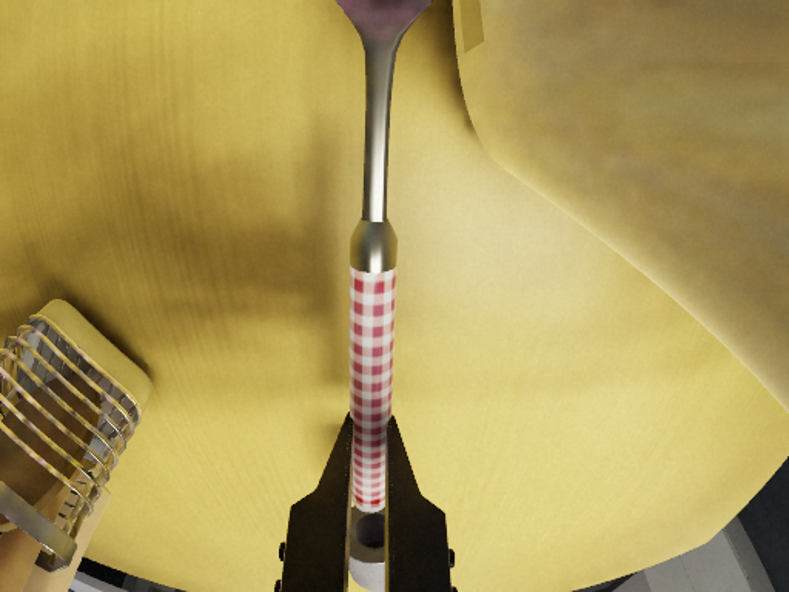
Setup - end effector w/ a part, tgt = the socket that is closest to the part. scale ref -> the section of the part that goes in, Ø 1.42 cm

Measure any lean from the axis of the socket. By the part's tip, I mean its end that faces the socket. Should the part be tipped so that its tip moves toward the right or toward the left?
Its tip should move toward the right.

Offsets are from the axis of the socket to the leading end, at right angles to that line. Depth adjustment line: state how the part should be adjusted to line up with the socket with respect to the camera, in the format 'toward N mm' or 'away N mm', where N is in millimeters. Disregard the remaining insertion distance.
toward 3.0 mm

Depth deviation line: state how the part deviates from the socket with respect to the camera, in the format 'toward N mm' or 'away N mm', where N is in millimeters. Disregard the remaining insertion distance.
away 3.0 mm
